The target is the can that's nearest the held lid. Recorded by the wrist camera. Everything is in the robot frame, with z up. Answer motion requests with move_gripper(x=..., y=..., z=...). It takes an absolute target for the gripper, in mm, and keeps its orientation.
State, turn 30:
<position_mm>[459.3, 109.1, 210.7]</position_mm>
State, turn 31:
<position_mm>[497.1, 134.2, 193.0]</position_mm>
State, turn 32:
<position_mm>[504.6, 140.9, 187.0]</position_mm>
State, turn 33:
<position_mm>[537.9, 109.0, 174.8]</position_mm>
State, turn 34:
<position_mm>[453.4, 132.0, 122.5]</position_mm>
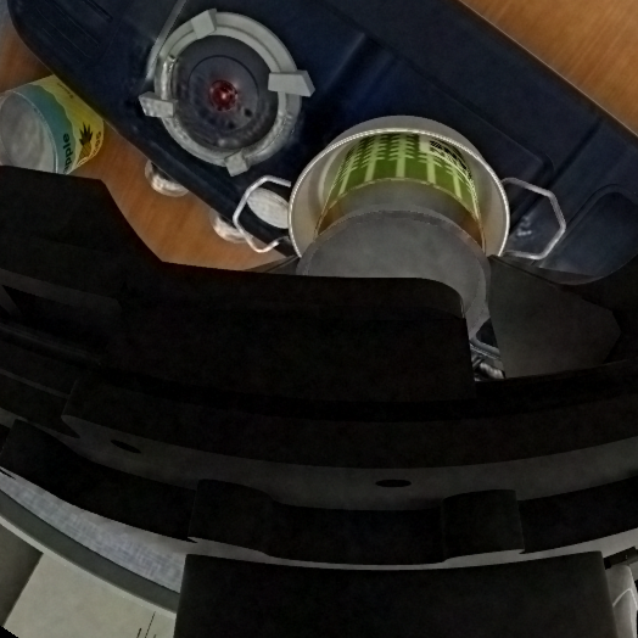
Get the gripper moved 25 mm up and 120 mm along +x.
move_gripper(x=573.4, y=132.0, z=147.5)
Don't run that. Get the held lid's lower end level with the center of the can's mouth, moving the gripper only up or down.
move_gripper(x=453.4, y=132.0, z=106.7)
